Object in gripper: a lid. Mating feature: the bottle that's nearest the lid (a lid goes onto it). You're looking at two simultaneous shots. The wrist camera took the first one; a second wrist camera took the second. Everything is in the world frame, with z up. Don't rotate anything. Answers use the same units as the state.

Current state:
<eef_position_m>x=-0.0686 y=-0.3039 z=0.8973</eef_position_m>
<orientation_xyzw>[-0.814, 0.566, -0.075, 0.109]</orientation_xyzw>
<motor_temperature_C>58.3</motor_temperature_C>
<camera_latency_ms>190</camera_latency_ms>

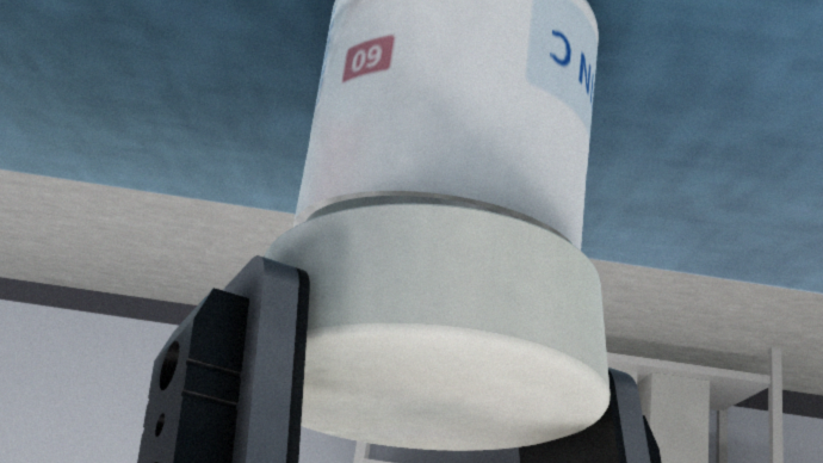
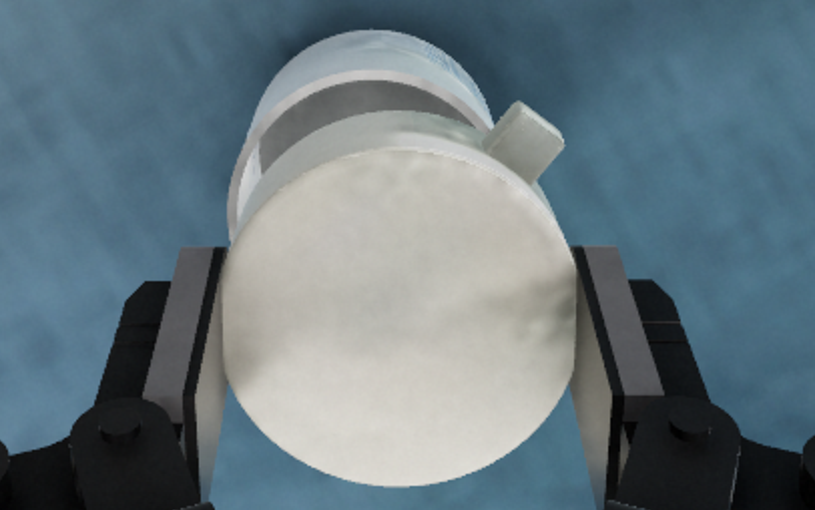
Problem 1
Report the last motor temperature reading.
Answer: 58.3 C
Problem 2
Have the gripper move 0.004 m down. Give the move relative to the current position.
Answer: x=0.0000 y=0.0000 z=-0.0040
